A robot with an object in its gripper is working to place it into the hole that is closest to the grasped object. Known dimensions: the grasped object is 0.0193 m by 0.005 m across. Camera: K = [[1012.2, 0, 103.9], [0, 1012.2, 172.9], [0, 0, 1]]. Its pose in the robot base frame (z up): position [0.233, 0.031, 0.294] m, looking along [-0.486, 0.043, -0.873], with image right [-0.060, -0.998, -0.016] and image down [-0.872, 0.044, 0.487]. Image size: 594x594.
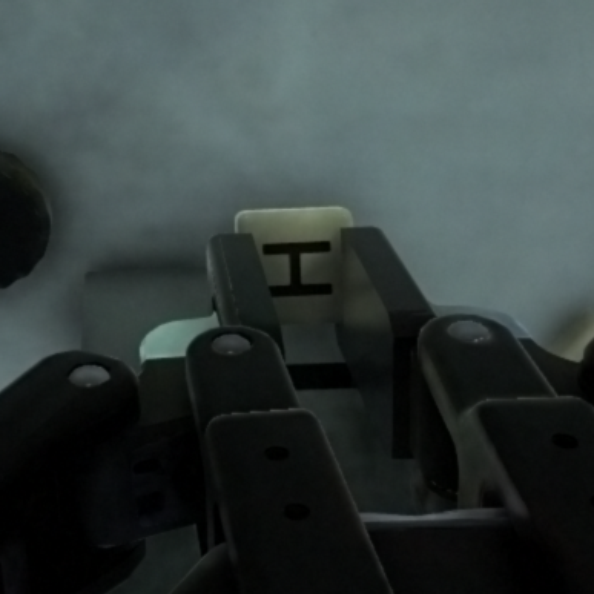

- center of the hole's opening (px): (296,377)
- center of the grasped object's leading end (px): (296,322)
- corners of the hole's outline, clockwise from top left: (235,367), (352,362), (359,387), (238,391)
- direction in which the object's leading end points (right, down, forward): [0.04, 1.00, 0.04]
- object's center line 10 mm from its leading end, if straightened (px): (298,274)
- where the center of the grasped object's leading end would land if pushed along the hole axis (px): (294,377)
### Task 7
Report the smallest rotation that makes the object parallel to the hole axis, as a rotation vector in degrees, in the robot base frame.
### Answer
[0, -27, 0]
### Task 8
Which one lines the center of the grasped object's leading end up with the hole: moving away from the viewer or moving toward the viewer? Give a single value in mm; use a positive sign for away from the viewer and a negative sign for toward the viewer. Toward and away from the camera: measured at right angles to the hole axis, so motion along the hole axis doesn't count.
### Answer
0.2
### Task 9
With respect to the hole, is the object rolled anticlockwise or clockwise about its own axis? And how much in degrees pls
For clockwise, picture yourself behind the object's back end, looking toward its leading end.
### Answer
2° anticlockwise
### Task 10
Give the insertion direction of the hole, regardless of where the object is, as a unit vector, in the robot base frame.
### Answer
[-1.00, 0.00, 0.00]
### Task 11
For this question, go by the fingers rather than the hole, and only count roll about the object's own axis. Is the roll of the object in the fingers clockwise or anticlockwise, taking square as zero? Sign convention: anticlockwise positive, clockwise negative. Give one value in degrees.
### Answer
1
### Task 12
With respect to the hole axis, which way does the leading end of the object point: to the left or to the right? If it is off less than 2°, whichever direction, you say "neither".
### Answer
right
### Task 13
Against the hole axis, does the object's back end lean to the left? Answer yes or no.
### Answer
yes
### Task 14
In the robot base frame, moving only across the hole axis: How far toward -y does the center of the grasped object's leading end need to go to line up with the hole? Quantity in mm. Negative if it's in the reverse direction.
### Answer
0.3
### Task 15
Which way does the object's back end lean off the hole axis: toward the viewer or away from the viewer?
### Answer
away
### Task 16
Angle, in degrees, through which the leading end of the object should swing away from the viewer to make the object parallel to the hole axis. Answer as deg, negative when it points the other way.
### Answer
26
